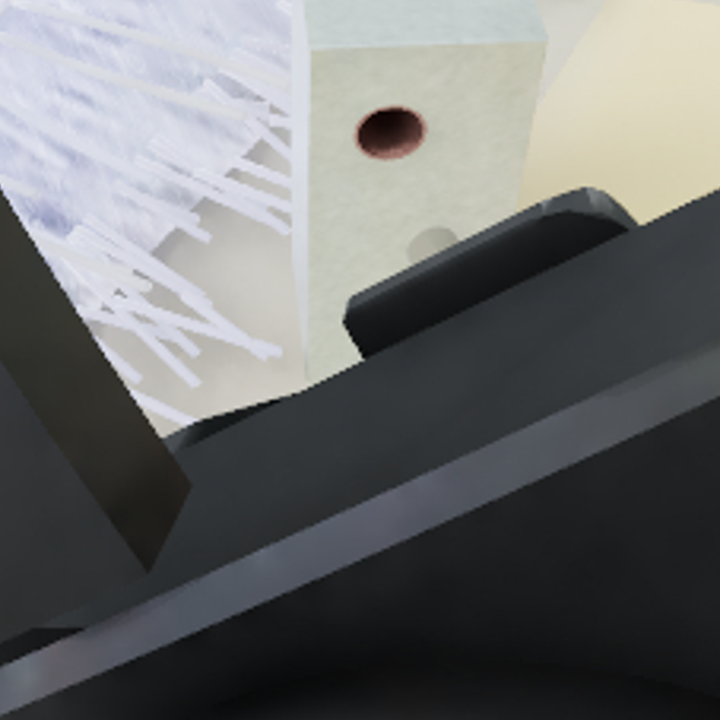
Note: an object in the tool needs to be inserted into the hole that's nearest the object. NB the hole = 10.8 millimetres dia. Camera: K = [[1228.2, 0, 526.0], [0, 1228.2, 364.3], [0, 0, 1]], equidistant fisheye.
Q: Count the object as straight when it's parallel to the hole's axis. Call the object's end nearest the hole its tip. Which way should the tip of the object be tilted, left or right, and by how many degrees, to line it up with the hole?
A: Right, 13.0 degrees

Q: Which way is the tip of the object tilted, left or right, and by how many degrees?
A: Left, 13.0 degrees

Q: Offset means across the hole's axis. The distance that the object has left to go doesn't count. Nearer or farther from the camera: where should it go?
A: farther

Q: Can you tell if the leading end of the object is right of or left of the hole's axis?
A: right

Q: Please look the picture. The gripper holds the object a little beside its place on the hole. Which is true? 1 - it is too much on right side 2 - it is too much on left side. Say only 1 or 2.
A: 1

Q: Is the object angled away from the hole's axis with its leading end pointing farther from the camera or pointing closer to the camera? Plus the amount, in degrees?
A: farther, 1.8°

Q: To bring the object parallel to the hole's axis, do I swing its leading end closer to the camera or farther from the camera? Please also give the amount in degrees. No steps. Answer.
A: closer, 1.8°

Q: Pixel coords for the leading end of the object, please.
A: [430, 246]

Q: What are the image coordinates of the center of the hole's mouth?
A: [390, 133]

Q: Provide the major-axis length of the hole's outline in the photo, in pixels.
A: 66 px

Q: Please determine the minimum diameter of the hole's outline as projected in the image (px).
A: 48 px

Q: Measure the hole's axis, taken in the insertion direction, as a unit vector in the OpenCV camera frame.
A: [-0.20, -0.79, 0.58]

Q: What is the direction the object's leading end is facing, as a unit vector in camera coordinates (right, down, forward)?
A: [-0.42, -0.71, 0.57]

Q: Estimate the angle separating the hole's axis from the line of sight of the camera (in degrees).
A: 42.7°

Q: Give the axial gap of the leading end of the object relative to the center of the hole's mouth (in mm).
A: 29.0 mm

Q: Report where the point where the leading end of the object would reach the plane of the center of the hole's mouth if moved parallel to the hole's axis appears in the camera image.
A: [403, 116]

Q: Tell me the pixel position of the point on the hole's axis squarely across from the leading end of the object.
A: [416, 263]
